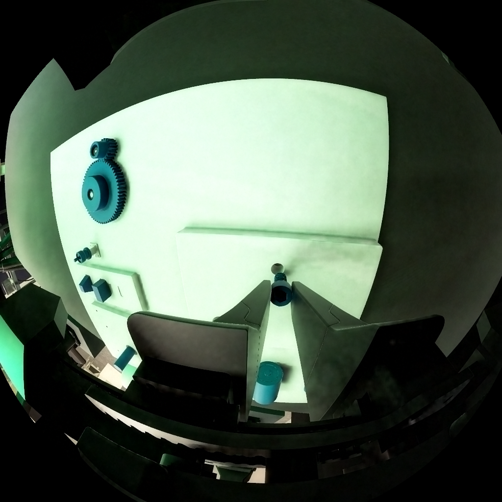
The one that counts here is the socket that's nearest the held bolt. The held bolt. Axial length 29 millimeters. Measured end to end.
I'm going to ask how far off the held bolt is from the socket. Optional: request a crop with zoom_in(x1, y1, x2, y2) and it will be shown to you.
zoom_in(240, 250, 340, 350)
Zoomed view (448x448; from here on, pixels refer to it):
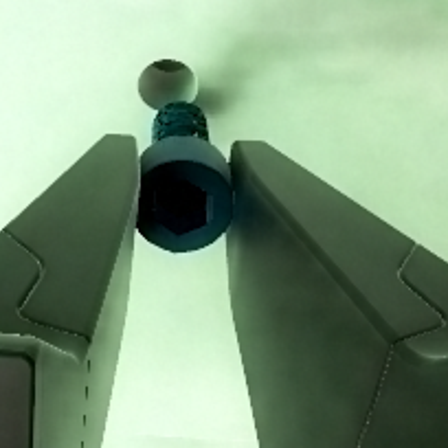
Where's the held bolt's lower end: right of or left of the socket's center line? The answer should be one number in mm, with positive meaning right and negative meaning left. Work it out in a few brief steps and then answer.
Leading end at (180, 125), socket at (167, 86)
Gap along the axis ≈ 4.1 mm
Pushed straight in, it lands at (180, 112)
Its miss has a component of 13.7 px right
Scale that way ≈ 6.47 px/mm
Offset = 13.7 / 6.47 = 2.1 mm
=> +2.1
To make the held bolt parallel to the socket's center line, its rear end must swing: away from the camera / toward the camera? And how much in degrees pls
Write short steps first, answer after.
If it were straight, the held bolt would be seen about 30° from end-on
It's seen about 21° from end-on
Its rear end leans 30 - 21 = 9° toward the camera, so its leading end points away from the camera
=> Away, 9°
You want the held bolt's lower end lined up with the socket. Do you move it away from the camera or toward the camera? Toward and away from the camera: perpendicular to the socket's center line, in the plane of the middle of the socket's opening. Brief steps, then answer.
Leading end at (180, 125), socket at (167, 86)
Gap along the axis ≈ 4.1 mm
Pushed straight in, it lands at (180, 112)
Its miss has a component of 24.9 px away from the camera
Scale that way ≈ 5.7 px/mm
Offset = 24.9 / 5.7 = 4.4 mm
=> Toward
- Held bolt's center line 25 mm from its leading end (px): (179, 198)
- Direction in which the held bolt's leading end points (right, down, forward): [0.14, -0.23, 0.96]
